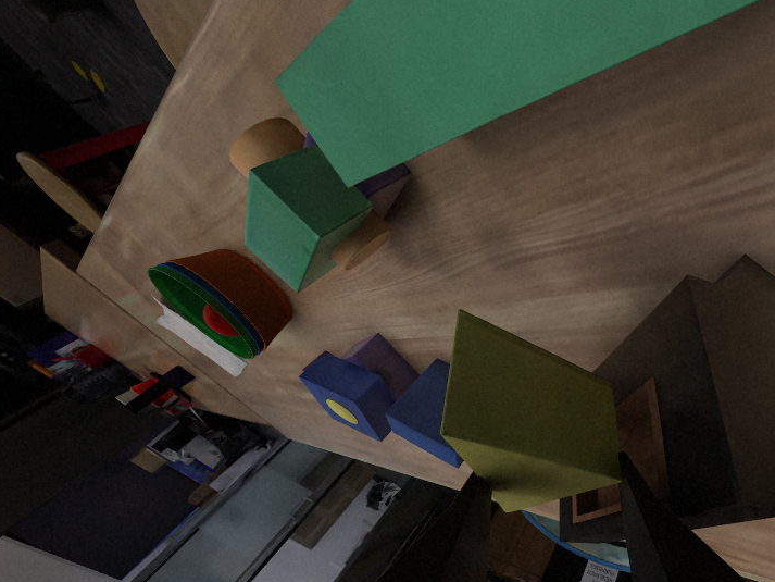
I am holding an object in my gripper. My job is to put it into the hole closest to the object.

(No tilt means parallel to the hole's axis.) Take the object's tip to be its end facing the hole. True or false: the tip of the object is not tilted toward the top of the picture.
True
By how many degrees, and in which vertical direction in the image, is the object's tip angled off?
5° down
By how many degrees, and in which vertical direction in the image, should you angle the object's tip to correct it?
5° up
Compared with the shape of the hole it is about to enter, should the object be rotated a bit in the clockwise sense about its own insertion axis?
Yes
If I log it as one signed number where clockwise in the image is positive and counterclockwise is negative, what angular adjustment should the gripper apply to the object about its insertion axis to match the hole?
3°
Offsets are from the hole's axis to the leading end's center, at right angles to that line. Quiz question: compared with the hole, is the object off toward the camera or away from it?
Toward it
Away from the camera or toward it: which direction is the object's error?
Toward the camera.
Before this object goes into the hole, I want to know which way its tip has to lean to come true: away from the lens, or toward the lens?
Toward the lens
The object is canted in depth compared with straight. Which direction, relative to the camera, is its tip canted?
Away from the camera
